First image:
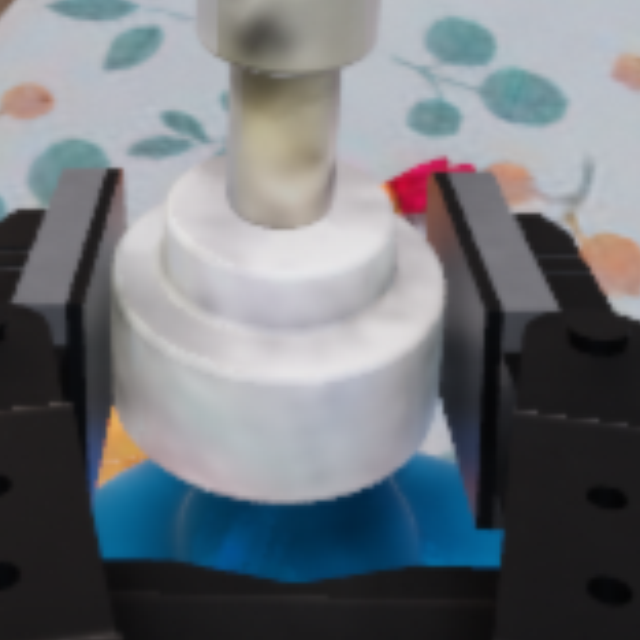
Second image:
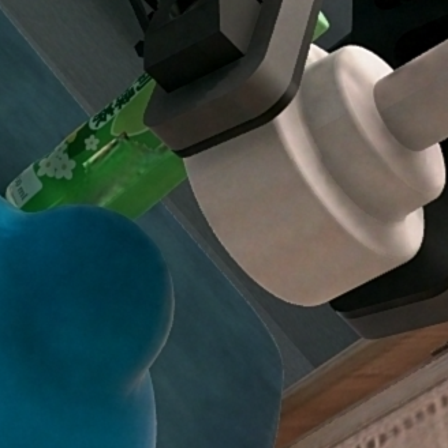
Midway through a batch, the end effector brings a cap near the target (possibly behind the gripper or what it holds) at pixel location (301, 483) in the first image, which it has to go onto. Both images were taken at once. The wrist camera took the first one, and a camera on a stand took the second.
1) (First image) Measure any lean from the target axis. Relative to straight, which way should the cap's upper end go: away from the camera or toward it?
Its upper end should go toward the camera.
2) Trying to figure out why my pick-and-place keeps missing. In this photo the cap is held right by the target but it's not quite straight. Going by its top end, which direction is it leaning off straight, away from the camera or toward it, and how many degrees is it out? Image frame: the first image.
Away from the camera, 14°
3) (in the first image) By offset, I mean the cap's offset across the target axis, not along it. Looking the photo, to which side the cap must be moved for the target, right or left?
Right
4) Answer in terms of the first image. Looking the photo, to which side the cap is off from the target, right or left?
Left
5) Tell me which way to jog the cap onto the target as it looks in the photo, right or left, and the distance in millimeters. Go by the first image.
Right, 4 millimeters
